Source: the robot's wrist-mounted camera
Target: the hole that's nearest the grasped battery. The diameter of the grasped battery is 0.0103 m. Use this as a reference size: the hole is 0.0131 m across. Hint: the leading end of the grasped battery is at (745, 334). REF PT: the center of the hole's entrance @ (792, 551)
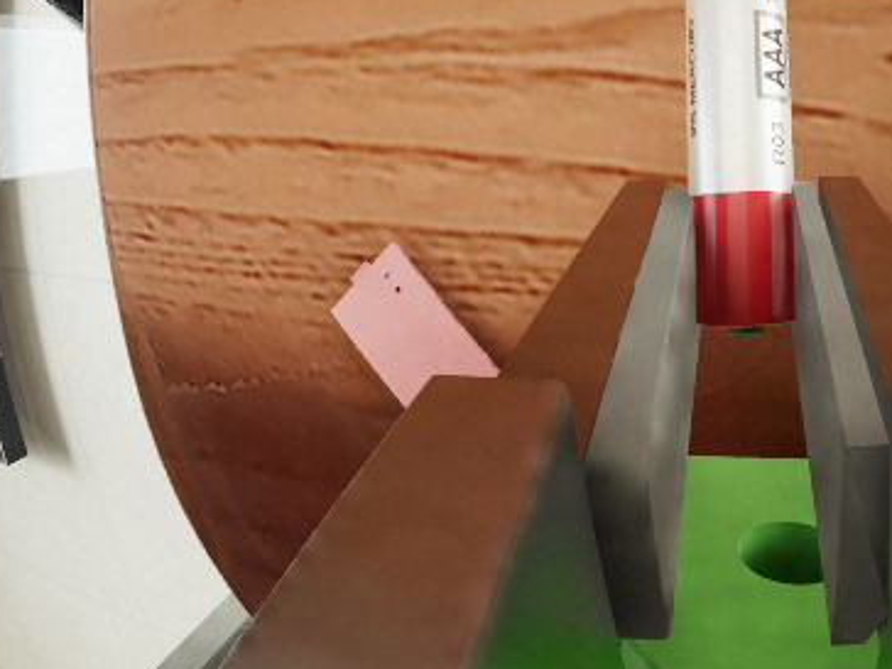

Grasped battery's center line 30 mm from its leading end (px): (736, 33)
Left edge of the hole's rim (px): (737, 545)
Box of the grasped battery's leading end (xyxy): [692, 328, 798, 339]
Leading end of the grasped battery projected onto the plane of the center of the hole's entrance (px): (721, 571)
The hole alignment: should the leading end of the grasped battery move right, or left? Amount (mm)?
Right, 8 mm
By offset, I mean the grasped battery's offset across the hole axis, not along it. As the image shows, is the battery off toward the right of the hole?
No
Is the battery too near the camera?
Yes
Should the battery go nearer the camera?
No
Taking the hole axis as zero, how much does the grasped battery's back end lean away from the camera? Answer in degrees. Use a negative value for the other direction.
+13
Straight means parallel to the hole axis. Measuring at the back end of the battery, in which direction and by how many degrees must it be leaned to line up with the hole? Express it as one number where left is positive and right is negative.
-8°
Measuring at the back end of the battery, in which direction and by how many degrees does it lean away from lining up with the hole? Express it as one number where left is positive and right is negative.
+8°
